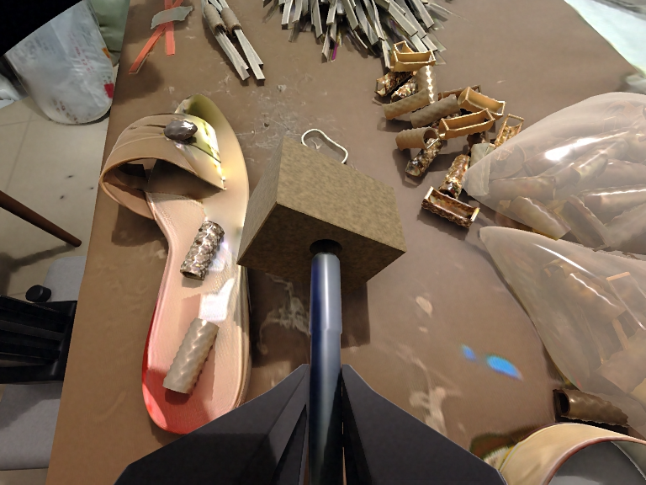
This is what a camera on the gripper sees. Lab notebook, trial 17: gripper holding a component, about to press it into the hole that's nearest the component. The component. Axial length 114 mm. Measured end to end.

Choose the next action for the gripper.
Swing the component's rear end 6° to the near side, pivoting on its leading end. Shift the component 3.7 mm to the near side. Then push it straight in.
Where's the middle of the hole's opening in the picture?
(325, 249)
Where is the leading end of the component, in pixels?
(325, 256)
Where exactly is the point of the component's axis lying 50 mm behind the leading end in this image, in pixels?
(325, 373)
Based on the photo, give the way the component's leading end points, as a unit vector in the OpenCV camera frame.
[0.00, -0.85, 0.52]
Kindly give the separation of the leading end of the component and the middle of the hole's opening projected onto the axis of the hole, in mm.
1.7 mm
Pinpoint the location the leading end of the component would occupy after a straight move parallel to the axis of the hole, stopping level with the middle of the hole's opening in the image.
(325, 253)
